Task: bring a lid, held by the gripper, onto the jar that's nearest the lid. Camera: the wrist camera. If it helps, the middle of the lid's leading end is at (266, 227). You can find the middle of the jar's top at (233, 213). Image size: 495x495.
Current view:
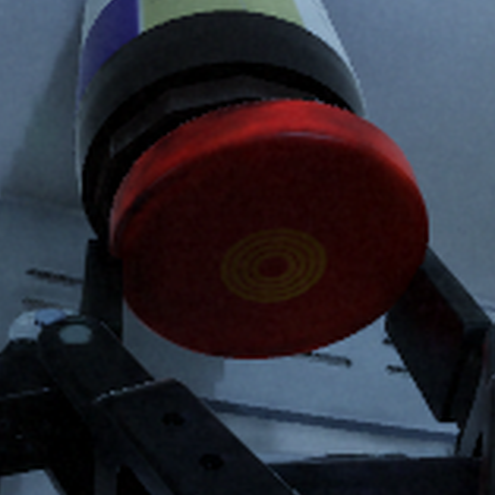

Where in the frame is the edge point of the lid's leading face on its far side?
(279, 323)

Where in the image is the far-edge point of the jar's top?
(248, 303)

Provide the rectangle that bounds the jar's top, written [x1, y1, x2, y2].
[97, 99, 365, 304]

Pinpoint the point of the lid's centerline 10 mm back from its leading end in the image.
(272, 263)

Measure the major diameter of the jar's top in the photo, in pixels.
271 px

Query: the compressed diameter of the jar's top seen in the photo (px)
202 px

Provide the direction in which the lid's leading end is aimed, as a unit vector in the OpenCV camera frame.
[0.02, -0.72, 0.69]

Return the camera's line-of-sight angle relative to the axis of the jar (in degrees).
42°

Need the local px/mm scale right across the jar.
4.8

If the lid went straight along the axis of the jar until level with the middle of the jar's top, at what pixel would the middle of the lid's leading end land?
(263, 212)

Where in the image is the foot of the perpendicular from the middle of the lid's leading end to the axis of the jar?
(235, 228)

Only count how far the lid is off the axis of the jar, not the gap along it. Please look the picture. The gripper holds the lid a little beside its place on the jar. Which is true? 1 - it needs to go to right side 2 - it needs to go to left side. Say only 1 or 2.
2

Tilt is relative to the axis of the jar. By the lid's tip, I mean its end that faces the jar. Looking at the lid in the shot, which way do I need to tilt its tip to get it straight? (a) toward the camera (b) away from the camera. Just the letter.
b
